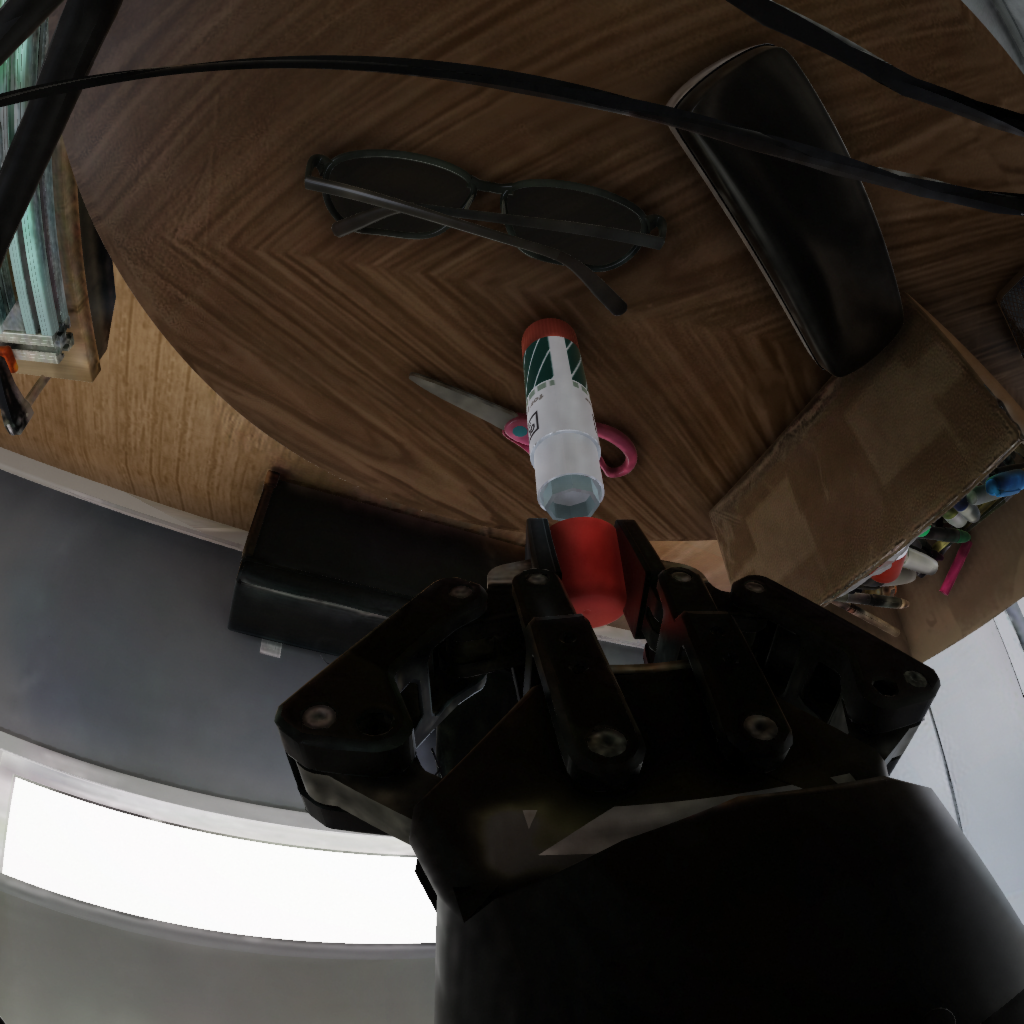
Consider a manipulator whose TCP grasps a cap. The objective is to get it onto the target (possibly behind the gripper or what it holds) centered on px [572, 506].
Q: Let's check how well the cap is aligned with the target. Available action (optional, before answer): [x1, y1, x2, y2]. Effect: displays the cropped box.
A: [460, 450, 650, 640]
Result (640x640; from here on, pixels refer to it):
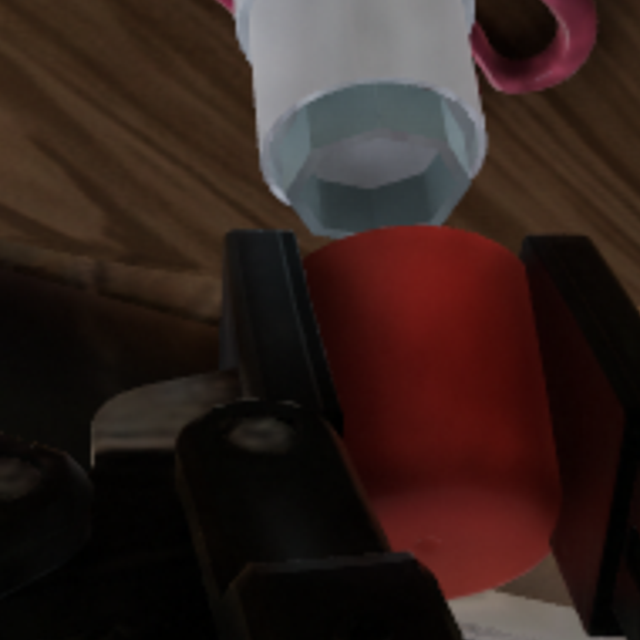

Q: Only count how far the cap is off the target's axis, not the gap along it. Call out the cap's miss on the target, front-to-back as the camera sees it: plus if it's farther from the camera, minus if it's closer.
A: +2.6 mm

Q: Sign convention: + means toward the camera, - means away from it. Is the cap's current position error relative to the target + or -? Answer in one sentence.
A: The error is -.
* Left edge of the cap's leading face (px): (265, 323)
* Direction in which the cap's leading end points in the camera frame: [-0.03, -0.78, 0.63]
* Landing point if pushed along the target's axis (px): (386, 204)

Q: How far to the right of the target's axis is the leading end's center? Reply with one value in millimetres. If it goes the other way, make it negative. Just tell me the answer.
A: +0.6

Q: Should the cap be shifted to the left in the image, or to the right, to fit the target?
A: It should be shifted to the left.

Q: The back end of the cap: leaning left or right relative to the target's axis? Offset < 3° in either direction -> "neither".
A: neither
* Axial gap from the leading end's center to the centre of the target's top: 12.9 mm
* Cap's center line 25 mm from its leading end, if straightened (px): (426, 532)
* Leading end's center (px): (399, 307)
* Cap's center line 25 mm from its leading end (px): (426, 532)
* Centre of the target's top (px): (378, 189)
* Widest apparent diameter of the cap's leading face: 269 px
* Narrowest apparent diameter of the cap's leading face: 155 px
